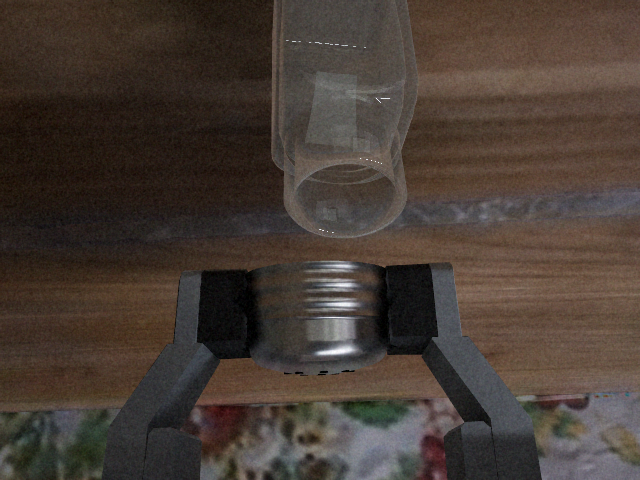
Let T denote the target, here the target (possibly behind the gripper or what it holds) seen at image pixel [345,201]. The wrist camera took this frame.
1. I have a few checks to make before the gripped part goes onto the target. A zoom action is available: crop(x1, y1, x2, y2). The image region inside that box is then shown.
crop(200, 120, 520, 440)
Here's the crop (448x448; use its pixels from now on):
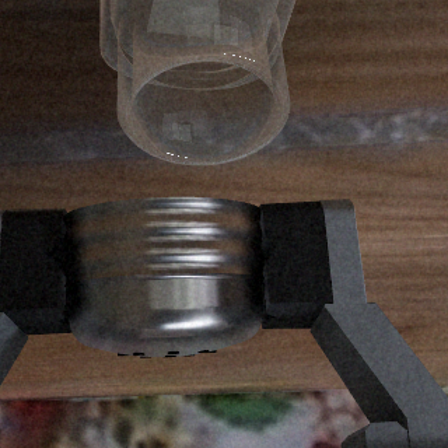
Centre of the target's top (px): (203, 113)
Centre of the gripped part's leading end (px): (162, 217)
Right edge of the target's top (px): (291, 109)
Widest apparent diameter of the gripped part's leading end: 198 px
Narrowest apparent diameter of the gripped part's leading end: 35 px
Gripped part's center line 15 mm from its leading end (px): (165, 309)
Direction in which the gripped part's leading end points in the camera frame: [-0.04, -0.97, 0.24]
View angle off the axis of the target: 49°
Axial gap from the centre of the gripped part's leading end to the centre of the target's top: 17.9 mm
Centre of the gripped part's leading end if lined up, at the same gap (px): (208, 197)
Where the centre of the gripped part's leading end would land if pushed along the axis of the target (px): (161, 133)
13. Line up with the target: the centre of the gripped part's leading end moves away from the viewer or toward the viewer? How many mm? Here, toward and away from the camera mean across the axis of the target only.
Toward, 5.1 mm
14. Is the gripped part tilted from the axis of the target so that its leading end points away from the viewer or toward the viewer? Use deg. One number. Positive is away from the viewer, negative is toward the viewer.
-23
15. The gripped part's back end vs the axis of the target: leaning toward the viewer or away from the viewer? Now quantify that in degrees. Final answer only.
Away, 23°
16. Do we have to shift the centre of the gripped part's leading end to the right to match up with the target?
Yes
